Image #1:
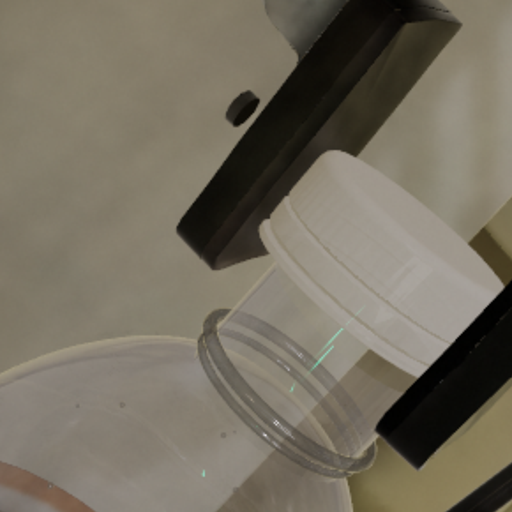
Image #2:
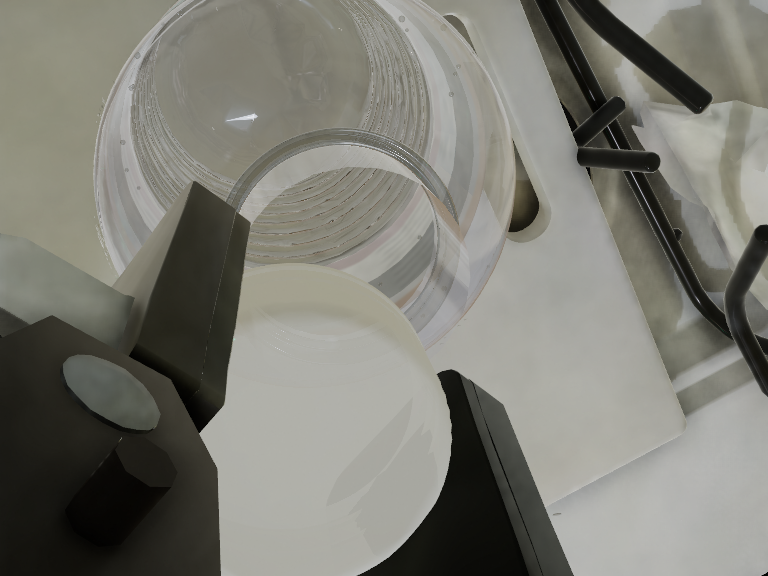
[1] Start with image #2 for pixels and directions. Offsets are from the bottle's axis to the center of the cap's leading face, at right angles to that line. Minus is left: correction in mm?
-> 9.2 mm
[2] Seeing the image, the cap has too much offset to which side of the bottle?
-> The left
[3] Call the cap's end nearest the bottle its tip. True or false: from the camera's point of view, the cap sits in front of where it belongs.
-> False
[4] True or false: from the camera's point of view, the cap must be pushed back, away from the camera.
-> False
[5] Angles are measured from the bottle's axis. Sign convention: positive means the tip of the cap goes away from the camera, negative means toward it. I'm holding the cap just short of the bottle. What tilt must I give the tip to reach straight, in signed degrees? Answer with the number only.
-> -4.1
